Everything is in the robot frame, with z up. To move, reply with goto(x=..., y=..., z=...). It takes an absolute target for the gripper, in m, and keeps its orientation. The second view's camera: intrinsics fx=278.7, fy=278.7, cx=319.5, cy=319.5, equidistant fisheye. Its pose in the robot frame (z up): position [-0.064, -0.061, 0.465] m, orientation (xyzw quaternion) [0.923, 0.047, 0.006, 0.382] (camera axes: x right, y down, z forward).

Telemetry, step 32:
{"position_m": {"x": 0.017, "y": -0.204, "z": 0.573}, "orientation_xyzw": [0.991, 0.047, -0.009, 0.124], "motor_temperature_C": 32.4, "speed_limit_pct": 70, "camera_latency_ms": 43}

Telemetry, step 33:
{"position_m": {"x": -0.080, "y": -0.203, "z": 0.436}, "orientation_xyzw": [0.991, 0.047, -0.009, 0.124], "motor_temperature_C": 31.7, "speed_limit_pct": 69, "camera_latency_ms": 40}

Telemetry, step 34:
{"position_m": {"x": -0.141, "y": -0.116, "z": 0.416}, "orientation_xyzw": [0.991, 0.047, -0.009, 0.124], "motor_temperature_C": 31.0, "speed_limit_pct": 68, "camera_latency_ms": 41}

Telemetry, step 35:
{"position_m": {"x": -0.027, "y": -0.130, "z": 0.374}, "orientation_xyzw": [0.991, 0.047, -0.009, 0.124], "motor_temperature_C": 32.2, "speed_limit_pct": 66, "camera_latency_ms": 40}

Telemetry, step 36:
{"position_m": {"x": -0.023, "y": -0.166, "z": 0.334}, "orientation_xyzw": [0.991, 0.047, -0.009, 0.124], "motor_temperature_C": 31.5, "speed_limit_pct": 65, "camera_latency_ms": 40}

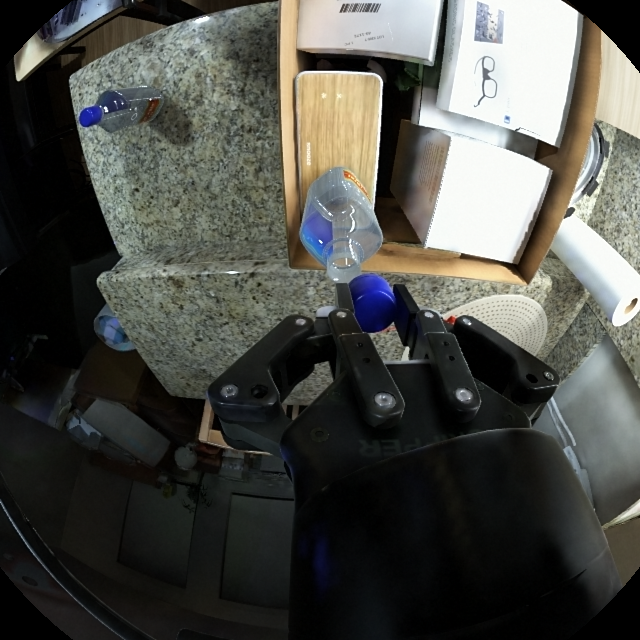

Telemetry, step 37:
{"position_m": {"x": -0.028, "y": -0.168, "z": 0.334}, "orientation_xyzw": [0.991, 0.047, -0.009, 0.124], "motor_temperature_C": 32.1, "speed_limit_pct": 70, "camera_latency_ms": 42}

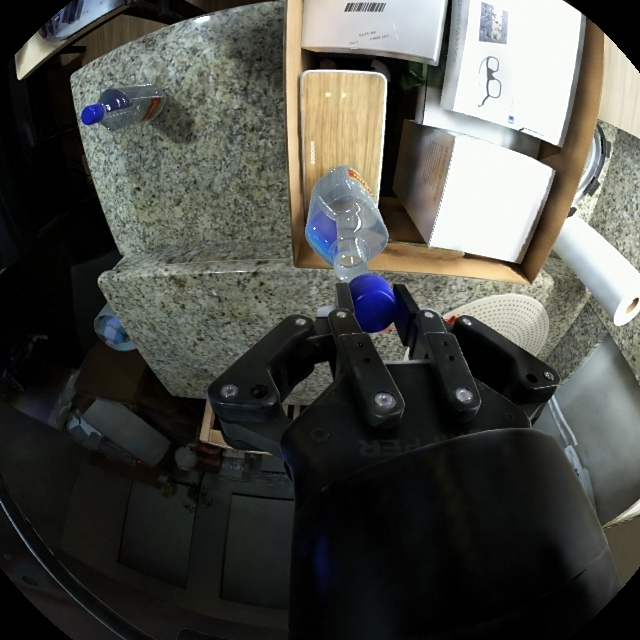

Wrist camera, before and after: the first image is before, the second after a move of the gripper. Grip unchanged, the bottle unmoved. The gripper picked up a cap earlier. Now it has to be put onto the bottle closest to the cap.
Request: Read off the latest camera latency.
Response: 42 ms

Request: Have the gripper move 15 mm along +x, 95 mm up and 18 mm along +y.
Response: goto(x=-0.013, y=-0.150, z=0.429)

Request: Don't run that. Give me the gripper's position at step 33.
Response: {"x": -0.080, "y": -0.203, "z": 0.436}
